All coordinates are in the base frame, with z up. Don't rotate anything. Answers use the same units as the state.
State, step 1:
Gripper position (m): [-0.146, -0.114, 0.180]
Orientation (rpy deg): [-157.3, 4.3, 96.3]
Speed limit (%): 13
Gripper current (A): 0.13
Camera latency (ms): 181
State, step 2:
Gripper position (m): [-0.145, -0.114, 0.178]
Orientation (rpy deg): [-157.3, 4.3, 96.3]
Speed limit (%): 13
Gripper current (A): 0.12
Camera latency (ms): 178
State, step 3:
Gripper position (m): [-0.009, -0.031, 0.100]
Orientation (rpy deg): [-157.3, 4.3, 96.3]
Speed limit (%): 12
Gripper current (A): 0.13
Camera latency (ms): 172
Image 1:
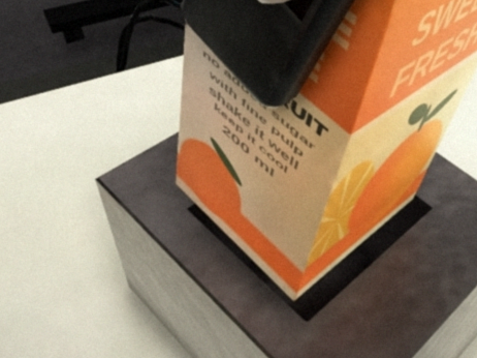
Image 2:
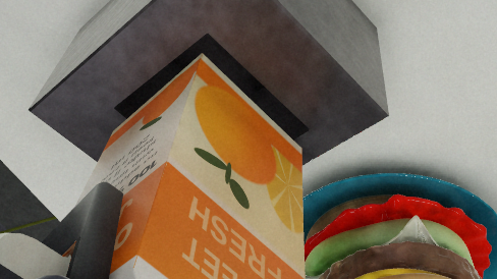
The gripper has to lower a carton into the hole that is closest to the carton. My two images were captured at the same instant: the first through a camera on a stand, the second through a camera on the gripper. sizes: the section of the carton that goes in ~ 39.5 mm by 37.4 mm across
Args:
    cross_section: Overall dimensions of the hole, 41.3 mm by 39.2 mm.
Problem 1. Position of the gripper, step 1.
[-0.146, -0.114, 0.180]
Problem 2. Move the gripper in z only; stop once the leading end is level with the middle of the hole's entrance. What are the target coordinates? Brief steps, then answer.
Now at [-0.009, -0.031, 0.100]
Move by [0.000, 0.000, -0.006]
x: -0.009 + 0.000 = -0.009
y: -0.031 + 0.000 = -0.031
z: 0.100 - 0.006 = 0.094
Final answer: [-0.009, -0.031, 0.094]
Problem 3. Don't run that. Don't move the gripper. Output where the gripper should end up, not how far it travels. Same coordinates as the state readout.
[-0.009, -0.031, 0.100]
